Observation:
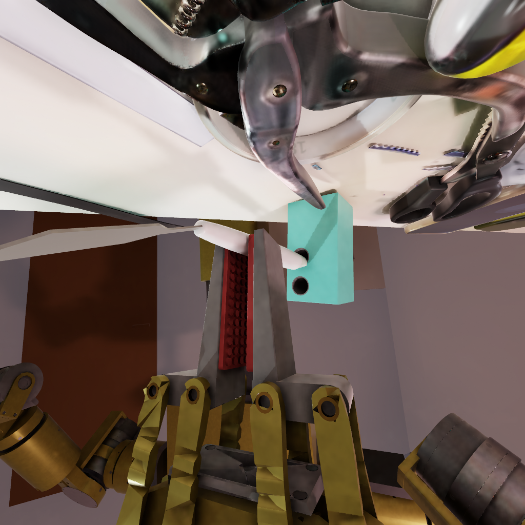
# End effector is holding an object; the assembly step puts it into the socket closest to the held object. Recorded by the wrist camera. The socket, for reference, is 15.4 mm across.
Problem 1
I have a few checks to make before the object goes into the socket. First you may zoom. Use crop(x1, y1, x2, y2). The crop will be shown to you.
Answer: crop(240, 210, 340, 310)
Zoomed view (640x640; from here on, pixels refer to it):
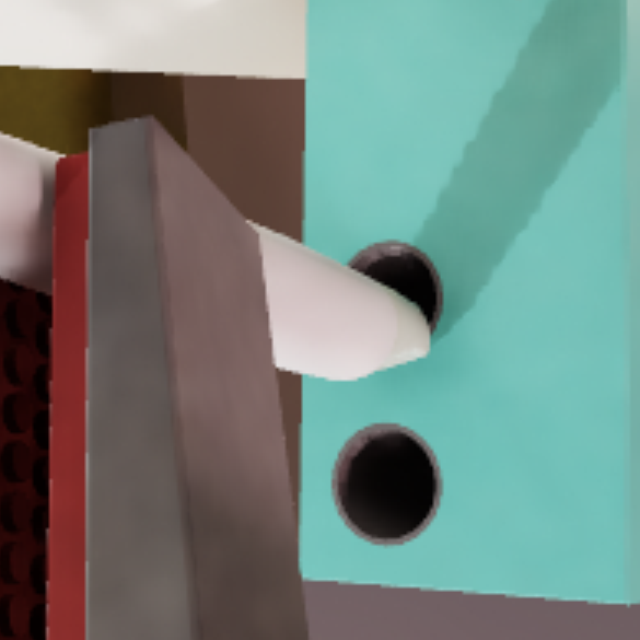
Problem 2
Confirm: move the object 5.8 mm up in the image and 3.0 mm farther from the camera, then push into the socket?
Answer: Not yet. Tilt the object's rear end 3° down in the image and 12° farther from the camera, pivoting on its leading end. Then make that move, and guide it straight in.
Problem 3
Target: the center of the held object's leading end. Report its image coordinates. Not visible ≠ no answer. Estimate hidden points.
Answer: (395, 344)
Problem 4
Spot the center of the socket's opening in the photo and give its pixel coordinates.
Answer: (386, 300)
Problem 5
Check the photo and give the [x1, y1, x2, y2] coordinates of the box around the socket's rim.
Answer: [338, 246, 436, 355]
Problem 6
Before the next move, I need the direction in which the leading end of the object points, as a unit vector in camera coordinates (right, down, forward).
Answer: [0.42, 0.09, 0.90]
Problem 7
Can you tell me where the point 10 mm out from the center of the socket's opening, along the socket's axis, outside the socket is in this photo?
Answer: (352, 293)
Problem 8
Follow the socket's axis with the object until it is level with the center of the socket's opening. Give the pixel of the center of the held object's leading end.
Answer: (397, 344)
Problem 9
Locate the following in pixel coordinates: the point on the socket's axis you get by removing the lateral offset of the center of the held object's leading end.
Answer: (384, 300)
